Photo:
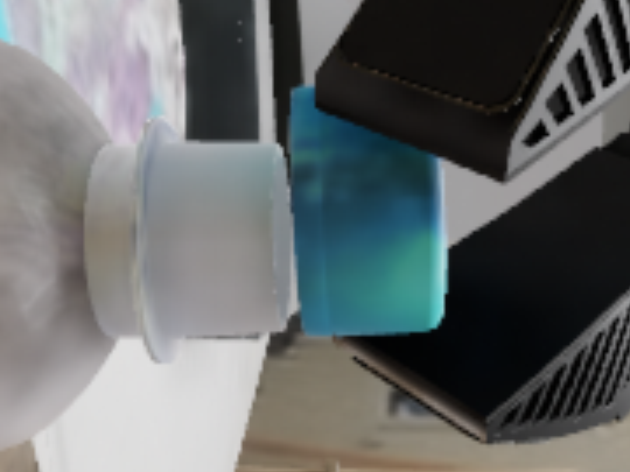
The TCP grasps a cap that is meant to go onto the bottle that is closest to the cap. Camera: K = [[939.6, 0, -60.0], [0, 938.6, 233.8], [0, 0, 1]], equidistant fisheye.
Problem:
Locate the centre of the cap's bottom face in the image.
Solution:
[303, 211]

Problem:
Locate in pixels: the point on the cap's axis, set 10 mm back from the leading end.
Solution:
[381, 208]

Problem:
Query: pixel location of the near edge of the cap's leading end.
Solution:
[291, 209]

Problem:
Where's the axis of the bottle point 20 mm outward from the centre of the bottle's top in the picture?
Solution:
[432, 234]

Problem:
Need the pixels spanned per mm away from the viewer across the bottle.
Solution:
0.8

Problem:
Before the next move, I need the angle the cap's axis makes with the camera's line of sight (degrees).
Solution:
85

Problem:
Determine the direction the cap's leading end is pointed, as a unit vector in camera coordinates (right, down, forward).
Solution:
[-0.89, 0.04, 0.45]

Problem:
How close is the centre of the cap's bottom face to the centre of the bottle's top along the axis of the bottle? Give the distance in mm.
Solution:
3.3 mm

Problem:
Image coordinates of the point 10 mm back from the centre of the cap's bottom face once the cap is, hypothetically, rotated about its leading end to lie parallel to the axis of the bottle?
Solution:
[382, 209]

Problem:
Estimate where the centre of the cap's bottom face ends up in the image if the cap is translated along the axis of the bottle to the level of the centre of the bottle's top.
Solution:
[277, 212]

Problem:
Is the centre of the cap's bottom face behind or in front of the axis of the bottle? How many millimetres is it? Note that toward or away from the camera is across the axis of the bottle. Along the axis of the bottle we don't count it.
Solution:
Can't tell exactly from this view: probably between 16.0 mm in front and 3.0 mm behind. I'd look again from closer, or from another side.
